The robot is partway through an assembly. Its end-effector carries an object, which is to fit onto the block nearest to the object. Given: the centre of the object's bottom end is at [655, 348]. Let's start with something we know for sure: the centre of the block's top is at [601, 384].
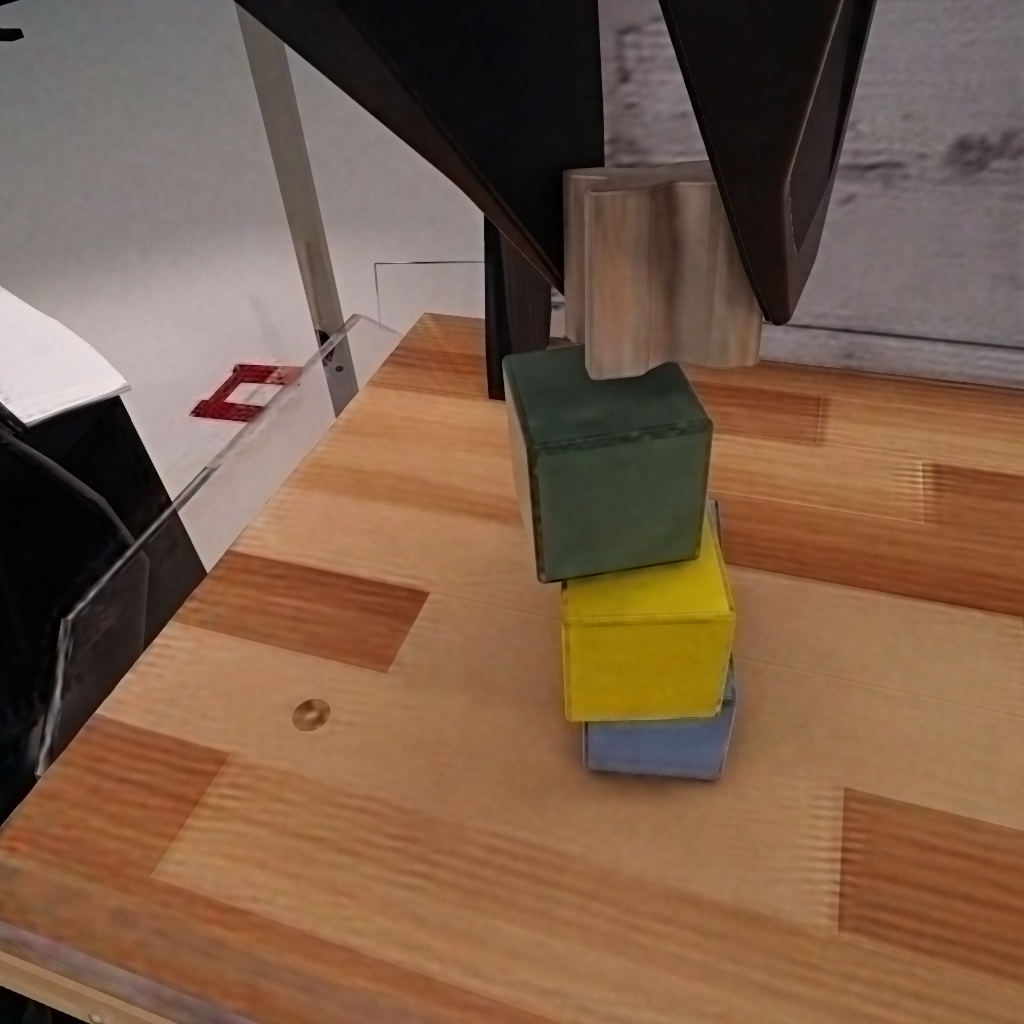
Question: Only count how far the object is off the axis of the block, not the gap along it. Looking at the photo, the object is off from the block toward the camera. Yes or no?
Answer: Yes
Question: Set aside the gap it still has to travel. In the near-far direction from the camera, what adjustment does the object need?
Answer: Move it farther from the camera.
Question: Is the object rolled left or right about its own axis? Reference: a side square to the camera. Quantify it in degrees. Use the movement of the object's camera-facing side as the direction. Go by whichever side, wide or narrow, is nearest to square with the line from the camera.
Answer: Right, 16°
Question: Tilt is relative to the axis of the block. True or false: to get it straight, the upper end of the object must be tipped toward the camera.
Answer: True
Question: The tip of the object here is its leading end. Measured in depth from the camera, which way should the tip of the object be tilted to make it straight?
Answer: Away from the camera
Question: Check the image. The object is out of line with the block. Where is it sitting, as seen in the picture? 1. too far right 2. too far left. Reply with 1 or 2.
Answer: 1
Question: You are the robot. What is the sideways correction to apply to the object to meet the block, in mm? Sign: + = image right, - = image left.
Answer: -8.4 mm
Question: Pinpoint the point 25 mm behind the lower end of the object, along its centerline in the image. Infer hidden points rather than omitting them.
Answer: [661, 174]
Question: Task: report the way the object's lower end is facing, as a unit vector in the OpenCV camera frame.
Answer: [0.05, 0.87, 0.49]
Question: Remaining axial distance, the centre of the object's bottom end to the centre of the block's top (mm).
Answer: 8.1 mm
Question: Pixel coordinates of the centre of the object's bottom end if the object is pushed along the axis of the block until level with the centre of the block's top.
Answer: [653, 392]
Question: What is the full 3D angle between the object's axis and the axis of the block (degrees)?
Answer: 13°
